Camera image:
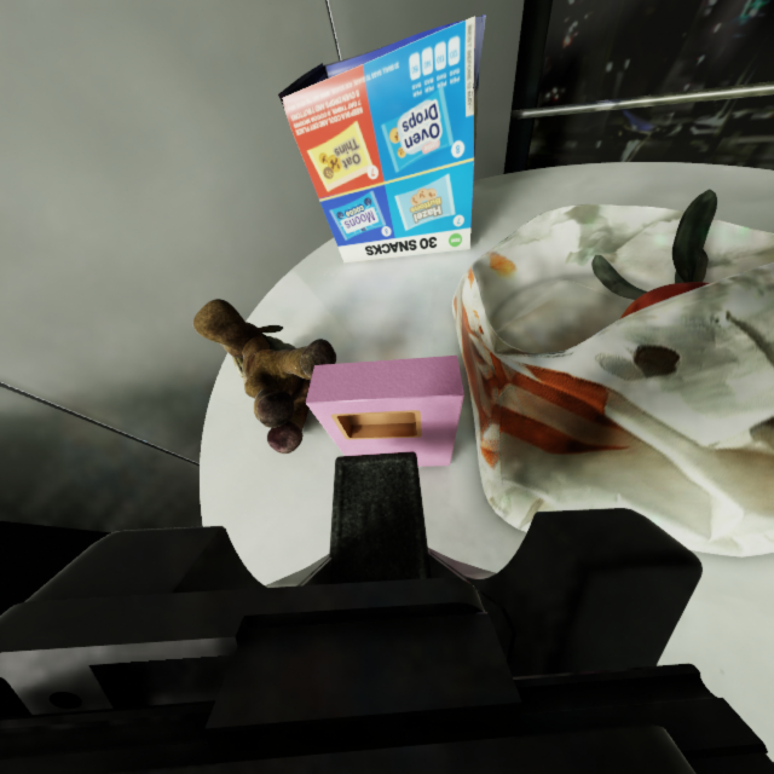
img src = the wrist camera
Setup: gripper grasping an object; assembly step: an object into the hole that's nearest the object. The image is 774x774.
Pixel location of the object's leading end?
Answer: (377, 461)
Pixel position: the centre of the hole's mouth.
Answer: (379, 426)
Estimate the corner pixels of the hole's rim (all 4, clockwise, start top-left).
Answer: (335, 415), (414, 412), (417, 436), (349, 438)
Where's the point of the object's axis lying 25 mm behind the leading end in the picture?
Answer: (378, 504)
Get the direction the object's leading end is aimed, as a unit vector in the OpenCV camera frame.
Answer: [-0.05, -0.82, 0.56]
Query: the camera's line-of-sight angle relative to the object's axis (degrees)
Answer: 72
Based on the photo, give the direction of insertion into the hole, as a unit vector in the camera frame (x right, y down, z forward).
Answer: [0.02, -0.81, 0.58]
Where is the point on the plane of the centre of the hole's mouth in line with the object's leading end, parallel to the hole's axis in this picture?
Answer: (379, 426)
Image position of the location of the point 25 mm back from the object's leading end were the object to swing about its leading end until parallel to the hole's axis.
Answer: (375, 504)
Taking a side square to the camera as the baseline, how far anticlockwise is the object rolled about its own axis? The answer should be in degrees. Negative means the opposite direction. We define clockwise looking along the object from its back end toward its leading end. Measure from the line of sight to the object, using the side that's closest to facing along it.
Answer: 4
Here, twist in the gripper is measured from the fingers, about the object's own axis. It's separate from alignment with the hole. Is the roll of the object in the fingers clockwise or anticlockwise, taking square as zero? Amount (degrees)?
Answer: 4 degrees anticlockwise
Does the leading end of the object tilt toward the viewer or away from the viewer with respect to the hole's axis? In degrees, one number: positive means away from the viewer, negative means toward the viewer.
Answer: -1
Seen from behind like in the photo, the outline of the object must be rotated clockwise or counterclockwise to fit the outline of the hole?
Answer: counterclockwise
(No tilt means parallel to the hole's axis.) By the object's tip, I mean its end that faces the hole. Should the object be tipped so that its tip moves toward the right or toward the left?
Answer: Its tip should move toward the right.
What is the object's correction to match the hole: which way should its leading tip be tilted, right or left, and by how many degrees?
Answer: Right, 4 degrees
